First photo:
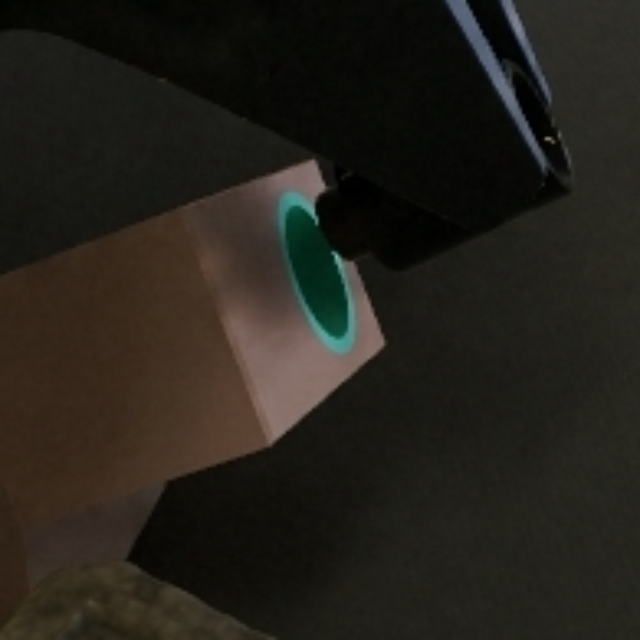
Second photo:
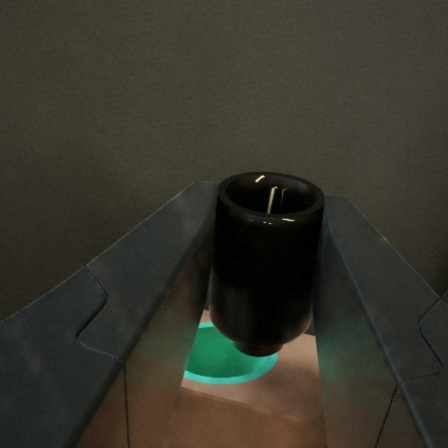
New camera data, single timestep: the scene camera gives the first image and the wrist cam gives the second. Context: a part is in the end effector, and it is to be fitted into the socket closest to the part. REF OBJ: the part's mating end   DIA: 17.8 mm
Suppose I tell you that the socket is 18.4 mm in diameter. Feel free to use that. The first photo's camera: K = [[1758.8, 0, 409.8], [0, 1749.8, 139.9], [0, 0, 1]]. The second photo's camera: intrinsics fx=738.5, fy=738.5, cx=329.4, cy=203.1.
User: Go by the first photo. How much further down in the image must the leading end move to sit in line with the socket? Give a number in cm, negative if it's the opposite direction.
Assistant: 0.44
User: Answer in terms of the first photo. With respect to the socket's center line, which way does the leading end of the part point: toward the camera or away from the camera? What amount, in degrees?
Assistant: away, 1.5°
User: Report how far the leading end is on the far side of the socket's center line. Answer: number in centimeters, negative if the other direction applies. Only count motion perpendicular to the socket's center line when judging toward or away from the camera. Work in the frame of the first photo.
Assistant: -0.92
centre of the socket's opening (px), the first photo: [317, 271]
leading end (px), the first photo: [332, 229]
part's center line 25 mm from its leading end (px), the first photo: [509, 141]
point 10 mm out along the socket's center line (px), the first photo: [387, 246]
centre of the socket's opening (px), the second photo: [218, 350]
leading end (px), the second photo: [257, 342]
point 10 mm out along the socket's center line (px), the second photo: [222, 303]
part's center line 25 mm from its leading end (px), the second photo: [269, 217]
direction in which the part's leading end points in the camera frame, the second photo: [-0.12, 0.90, 0.42]
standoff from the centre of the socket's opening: 0.67 cm
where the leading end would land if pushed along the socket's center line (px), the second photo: [254, 374]
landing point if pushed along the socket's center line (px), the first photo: [284, 247]
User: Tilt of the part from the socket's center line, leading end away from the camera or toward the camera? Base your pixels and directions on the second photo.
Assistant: away
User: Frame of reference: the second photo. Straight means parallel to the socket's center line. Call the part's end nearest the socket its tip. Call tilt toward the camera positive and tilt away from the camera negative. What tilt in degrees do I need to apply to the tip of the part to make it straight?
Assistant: +6.2°
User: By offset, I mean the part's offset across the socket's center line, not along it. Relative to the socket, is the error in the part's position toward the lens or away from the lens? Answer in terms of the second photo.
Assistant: Toward the lens
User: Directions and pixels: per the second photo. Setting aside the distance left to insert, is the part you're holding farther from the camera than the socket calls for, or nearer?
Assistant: Nearer
